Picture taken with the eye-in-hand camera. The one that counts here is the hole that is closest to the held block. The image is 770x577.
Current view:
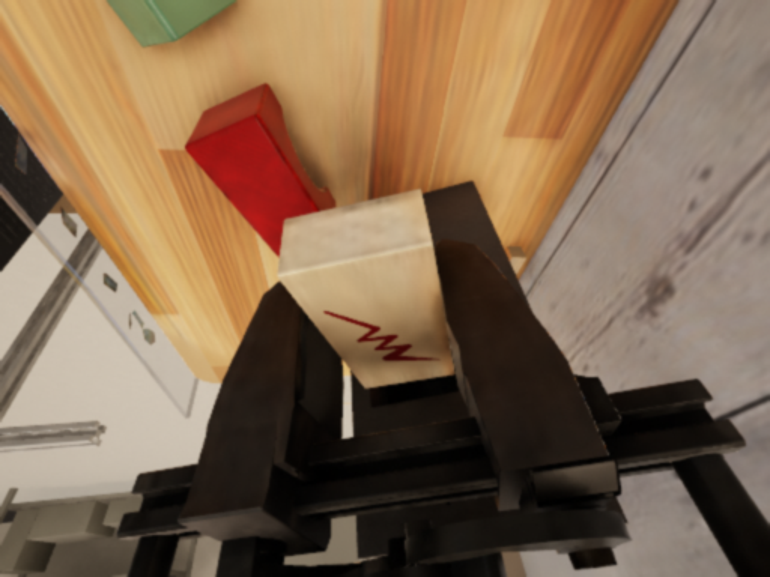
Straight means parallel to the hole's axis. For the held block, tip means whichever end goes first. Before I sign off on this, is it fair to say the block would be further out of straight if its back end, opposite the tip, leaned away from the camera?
No
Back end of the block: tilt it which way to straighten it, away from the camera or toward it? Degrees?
Away from the camera, 3.7°
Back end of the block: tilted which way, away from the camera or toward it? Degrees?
Toward the camera, 3.7°
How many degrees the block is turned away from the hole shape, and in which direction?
1.9° clockwise
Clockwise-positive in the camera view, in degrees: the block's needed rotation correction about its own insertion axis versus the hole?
-1.9°
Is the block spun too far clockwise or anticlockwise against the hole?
clockwise
